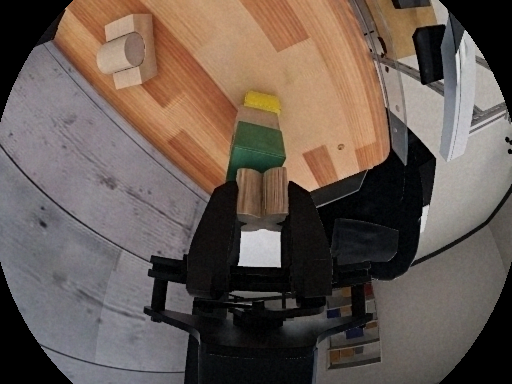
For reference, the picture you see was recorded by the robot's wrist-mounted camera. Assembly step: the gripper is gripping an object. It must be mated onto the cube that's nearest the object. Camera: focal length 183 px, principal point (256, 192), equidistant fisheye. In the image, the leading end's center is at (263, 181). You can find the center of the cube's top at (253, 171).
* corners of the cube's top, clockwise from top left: (232, 145), (287, 157), (270, 192), (224, 184)
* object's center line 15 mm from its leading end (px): (262, 206)
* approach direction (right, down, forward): [0.02, -0.75, 0.66]
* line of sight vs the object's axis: 55 degrees
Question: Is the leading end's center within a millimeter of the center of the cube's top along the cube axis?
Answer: no
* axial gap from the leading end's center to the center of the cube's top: 5.8 mm
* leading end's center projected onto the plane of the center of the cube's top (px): (263, 173)
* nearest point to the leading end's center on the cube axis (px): (253, 179)
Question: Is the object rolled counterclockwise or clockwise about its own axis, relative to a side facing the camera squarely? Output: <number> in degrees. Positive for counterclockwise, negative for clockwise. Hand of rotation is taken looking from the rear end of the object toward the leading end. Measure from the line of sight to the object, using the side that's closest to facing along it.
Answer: 7
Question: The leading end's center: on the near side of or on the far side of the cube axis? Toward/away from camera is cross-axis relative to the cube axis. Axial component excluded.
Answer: far side
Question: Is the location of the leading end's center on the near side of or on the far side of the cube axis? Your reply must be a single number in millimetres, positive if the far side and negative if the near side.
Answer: 1.4
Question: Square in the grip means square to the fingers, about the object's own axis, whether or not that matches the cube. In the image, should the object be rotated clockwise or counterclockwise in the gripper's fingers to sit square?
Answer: clockwise
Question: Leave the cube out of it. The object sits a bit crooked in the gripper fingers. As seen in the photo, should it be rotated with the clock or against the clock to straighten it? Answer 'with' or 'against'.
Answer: with
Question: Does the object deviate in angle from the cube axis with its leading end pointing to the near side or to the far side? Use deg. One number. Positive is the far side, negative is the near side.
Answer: -10
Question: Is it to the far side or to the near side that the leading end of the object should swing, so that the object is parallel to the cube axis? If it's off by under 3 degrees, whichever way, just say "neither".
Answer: far side
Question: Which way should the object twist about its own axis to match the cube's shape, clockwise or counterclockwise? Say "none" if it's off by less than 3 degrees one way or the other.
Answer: clockwise
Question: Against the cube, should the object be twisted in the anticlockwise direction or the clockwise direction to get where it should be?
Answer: clockwise
